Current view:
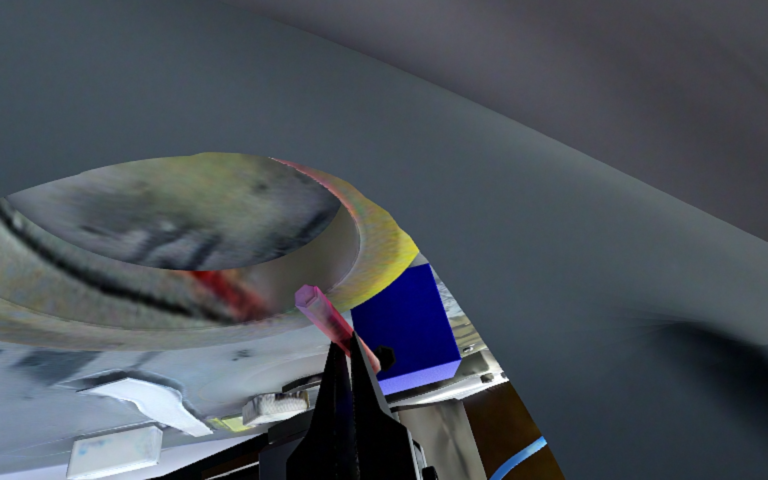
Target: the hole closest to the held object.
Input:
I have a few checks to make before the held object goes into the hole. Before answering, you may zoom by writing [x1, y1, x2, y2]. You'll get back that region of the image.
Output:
[320, 320, 420, 420]
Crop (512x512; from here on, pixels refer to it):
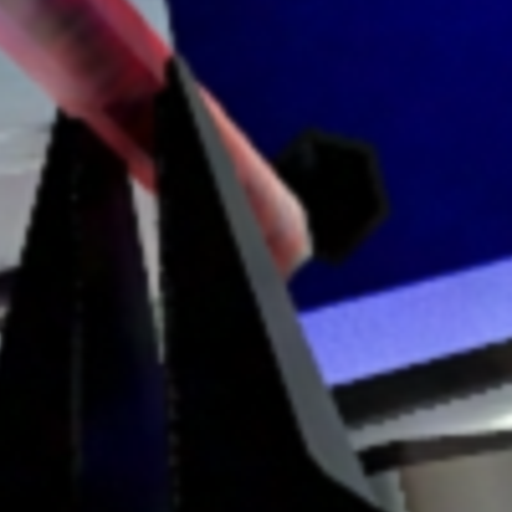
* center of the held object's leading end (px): (272, 244)
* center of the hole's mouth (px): (322, 195)
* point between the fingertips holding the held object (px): (133, 54)
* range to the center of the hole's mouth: 14.5 cm
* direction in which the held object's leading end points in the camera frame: [0.25, 0.58, 0.77]

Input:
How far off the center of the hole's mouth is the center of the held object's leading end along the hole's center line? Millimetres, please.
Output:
Hard to tell from nearly end-on: about 0 to 13 mm. A side view would settle it.
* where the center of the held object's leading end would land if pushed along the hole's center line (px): (275, 249)

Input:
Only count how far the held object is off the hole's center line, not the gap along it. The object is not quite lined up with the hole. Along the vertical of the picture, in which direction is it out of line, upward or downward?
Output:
Downward

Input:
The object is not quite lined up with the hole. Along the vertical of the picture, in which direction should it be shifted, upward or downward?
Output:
Upward

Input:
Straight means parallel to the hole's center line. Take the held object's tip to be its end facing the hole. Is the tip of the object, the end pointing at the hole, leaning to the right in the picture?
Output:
Yes

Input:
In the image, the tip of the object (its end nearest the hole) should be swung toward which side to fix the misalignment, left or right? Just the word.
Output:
left

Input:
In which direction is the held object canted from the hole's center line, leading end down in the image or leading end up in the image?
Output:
down
